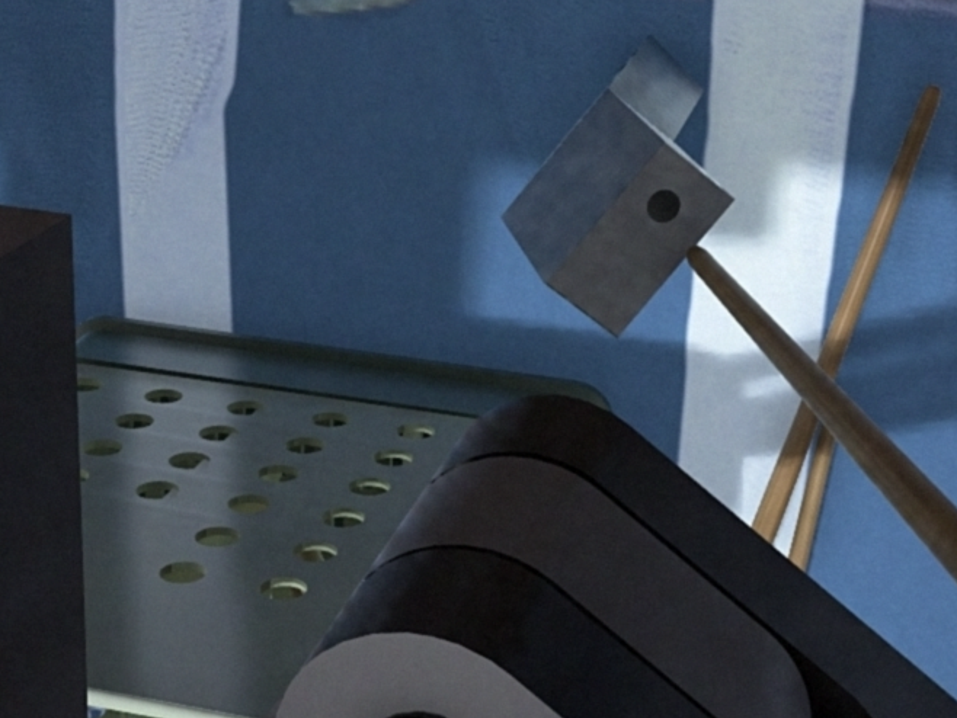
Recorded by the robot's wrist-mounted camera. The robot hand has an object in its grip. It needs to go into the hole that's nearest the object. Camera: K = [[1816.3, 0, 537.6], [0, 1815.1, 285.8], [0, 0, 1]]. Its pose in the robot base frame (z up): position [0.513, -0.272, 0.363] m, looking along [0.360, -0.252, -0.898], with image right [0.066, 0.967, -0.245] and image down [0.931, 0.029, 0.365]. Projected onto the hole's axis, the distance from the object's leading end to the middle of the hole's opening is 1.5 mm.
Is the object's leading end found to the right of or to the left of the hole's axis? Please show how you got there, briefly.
Leading end at (693, 252), hole at (663, 206)
Gap along the axis ≈ 1.5 mm
Pushed straight in, it lands at (690, 249)
Its miss has a component of 28.4 px to the right
Scale that way ≈ 5.65 px/mm
Offset = 28.4 / 5.65 = 5.0 mm
So: right
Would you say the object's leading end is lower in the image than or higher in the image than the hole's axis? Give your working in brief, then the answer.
Leading end at (693, 252), hole at (663, 206)
Gap along the axis ≈ 1.5 mm
Pushed straight in, it lands at (690, 249)
Its miss has a component of 45.5 px toward the bottom of the picture
Scale that way ≈ 5.57 px/mm
Offset = 45.5 / 5.57 = 8.2 mm
So: lower
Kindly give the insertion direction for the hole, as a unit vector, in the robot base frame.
[0.00, -0.45, -0.89]
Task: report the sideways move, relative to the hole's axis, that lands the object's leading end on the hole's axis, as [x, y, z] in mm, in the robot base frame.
[-8.5, -4.0, 2.0]
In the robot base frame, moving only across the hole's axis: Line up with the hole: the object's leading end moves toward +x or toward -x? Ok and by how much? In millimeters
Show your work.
Move to the right ≈ -5.0 mm, along [0.07, 0.89, -0.45]
Move toward the bottom of the picture ≈ -8.2 mm, along [1.00, -0.06, 0.03]
x: -5.0 × 0.07 + -8.2 × 1.0 = -8.5 mm
So: 8.5 mm -x
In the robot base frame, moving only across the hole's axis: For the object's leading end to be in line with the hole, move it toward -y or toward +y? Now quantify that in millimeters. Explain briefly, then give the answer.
Move to the right ≈ -5.0 mm, along [0.07, 0.89, -0.45]
Move toward the bottom of the picture ≈ -8.2 mm, along [1.00, -0.06, 0.03]
y: -5.0 × 0.89 + -8.2 × -0.06 = -4.0 mm
So: 4.0 mm -y
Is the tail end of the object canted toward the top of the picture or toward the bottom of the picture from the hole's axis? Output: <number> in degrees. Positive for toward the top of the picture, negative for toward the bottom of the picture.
0
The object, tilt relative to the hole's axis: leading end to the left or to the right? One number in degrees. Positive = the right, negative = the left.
0
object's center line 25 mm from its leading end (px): (740, 304)
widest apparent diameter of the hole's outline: 35 px
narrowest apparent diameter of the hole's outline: 32 px
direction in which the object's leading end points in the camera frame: [-0.22, -0.34, 0.91]
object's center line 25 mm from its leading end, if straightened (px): (740, 303)
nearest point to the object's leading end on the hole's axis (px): (666, 208)
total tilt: 0 degrees
